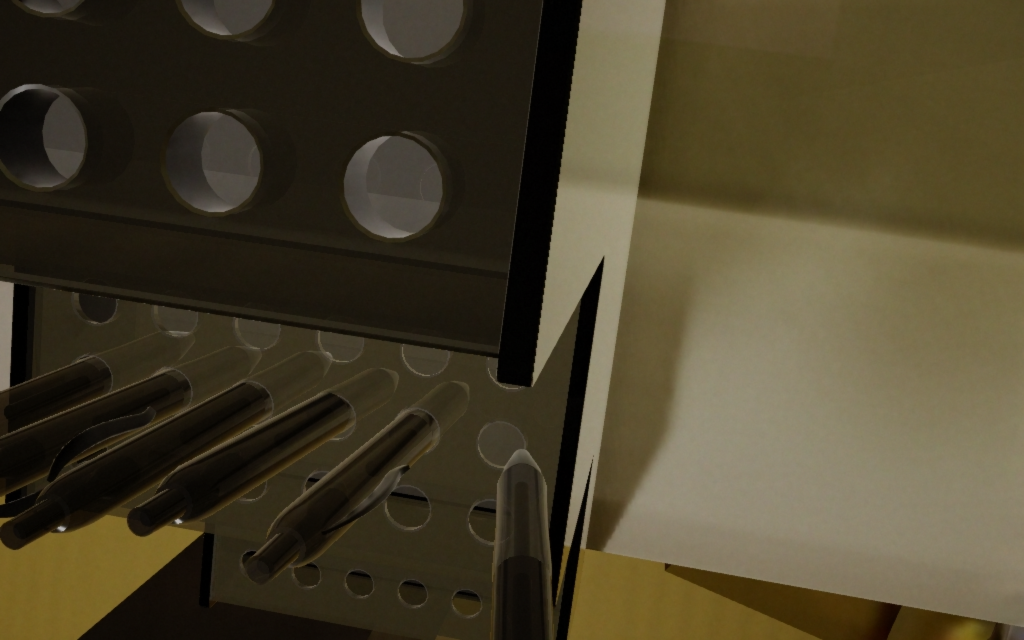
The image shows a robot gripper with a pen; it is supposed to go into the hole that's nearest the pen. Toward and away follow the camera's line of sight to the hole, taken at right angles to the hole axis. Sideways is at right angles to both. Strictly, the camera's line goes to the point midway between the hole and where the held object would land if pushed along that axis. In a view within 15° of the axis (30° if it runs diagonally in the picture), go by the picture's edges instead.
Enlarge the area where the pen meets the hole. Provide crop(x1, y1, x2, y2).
crop(430, 390, 600, 560)
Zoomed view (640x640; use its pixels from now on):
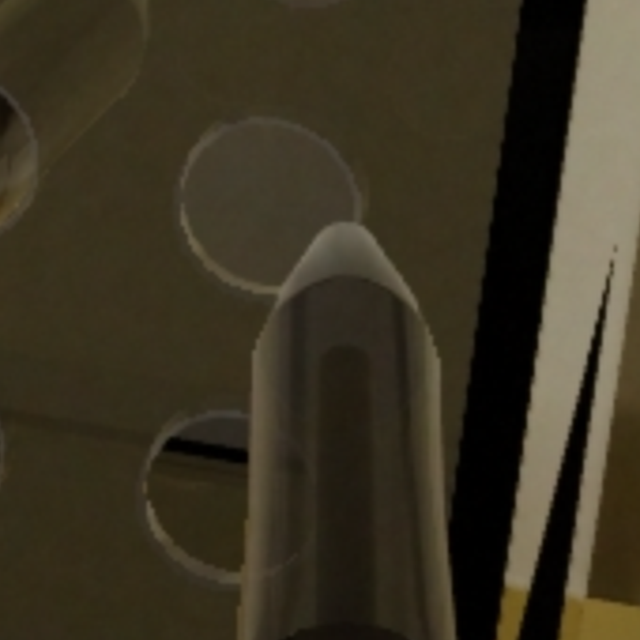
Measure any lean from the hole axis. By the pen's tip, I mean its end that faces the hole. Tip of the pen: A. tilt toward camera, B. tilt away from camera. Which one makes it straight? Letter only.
B
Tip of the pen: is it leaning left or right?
Left.
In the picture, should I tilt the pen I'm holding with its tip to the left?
No
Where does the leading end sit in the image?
[345, 243]
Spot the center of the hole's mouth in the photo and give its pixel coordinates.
[266, 210]
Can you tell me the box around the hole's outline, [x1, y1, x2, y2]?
[179, 125, 353, 295]
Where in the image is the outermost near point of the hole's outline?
[305, 134]
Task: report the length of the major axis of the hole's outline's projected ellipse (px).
177 px
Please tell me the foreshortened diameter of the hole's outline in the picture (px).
167 px
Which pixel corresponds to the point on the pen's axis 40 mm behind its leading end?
[345, 567]
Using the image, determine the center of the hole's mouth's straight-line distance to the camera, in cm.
26.2 cm
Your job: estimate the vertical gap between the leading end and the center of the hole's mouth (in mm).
6.3 mm
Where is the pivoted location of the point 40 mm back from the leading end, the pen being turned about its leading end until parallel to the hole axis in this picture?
[244, 460]
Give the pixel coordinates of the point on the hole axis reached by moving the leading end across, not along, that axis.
[251, 238]
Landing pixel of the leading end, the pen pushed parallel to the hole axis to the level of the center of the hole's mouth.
[358, 215]
